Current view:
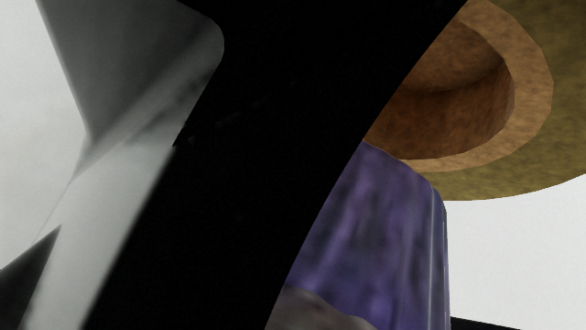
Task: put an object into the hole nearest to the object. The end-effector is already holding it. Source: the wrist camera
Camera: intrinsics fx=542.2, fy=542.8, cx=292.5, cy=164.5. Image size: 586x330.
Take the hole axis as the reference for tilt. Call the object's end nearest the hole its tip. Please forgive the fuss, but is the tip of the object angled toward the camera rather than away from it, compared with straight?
Yes
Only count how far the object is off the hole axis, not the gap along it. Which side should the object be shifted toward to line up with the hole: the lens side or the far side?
the far side
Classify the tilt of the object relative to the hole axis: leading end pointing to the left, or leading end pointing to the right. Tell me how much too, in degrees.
9° right
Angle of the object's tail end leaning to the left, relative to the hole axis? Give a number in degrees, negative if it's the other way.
9
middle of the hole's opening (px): (371, 91)
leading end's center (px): (349, 163)
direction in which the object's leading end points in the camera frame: [0.43, -0.88, 0.20]
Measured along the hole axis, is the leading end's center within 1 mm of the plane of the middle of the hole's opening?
no
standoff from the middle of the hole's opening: 14.6 mm
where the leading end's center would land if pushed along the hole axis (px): (371, 82)
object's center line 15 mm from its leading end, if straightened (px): (323, 261)
